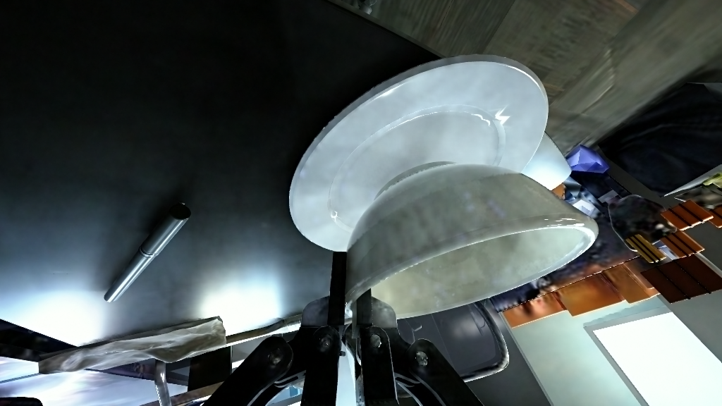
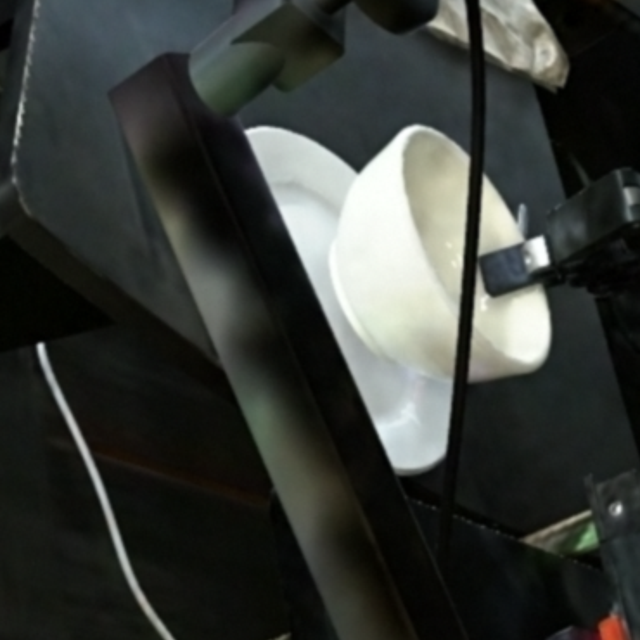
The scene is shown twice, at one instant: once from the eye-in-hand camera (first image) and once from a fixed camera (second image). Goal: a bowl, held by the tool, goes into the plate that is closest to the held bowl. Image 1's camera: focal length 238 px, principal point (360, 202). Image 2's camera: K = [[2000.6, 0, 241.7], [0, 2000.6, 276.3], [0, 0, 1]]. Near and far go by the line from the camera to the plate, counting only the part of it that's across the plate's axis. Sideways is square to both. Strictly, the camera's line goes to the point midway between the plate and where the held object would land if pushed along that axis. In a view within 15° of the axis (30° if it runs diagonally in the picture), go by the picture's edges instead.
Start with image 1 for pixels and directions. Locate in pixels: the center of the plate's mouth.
(419, 193)

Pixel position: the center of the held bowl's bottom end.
(421, 198)

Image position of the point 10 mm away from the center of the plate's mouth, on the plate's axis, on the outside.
(424, 204)

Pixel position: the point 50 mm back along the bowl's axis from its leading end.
(450, 265)

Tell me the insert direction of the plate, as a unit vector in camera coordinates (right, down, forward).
[-0.27, -0.78, 0.57]

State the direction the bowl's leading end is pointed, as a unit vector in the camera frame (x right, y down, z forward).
[-0.19, -0.79, 0.58]

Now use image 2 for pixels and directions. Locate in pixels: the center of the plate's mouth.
(345, 294)

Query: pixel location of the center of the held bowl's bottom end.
(372, 301)

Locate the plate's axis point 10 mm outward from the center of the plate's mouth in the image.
(360, 285)

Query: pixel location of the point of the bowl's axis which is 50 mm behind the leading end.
(455, 257)

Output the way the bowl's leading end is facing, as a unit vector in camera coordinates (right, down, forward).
[-0.78, 0.43, 0.45]

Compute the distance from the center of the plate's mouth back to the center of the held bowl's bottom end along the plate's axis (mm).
10.1 mm

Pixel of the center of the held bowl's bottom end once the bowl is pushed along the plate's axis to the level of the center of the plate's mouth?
(356, 309)

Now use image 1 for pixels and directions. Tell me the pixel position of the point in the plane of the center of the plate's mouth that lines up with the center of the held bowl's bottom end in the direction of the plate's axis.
(415, 187)

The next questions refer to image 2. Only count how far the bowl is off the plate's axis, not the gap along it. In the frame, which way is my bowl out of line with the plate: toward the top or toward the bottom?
bottom

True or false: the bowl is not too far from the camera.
False

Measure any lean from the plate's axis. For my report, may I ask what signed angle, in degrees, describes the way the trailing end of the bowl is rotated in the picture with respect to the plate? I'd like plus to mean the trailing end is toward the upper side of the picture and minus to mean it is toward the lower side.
-2°

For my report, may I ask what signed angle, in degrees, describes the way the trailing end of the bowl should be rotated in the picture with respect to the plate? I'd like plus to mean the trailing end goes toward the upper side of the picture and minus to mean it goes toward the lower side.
+2°

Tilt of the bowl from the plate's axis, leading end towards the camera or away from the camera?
Towards

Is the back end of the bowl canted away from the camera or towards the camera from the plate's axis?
Away
